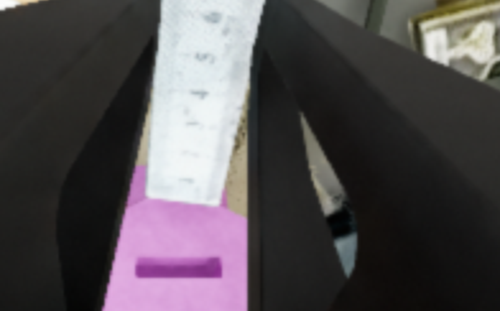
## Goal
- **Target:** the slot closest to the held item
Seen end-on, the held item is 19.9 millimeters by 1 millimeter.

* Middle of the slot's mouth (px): [178, 267]
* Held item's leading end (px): [181, 202]
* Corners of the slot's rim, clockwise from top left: [135, 256], [221, 256], [222, 277], [135, 278]
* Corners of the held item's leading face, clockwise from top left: [145, 196], [217, 204], [217, 207], [145, 199]
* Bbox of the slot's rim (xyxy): [135, 256, 222, 278]
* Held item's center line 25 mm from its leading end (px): [191, 140]
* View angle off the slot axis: 18 degrees
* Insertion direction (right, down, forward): [-0.08, 0.63, 0.77]
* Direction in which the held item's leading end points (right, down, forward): [-0.09, 0.74, 0.66]
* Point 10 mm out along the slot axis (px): [181, 255]
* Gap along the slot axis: 22.3 mm
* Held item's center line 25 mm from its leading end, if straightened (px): [190, 154]
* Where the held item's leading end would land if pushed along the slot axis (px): [175, 234]
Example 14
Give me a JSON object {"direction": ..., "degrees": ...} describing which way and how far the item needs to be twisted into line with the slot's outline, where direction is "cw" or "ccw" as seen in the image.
{"direction": "ccw", "degrees": 7}
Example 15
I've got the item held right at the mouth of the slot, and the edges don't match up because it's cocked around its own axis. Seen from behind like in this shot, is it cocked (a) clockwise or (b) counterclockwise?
a
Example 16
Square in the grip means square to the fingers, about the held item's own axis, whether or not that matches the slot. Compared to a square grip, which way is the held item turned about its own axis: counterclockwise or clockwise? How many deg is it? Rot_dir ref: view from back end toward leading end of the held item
1 degree counterclockwise
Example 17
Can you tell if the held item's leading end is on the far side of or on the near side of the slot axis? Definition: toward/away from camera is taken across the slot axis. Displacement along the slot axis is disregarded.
Far side
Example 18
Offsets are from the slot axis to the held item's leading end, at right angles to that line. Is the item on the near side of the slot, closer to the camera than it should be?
No
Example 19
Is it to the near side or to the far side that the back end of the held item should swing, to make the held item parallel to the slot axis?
Near side
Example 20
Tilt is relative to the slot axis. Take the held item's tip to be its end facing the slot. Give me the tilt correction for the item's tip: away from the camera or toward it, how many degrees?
Away from the camera, 9°
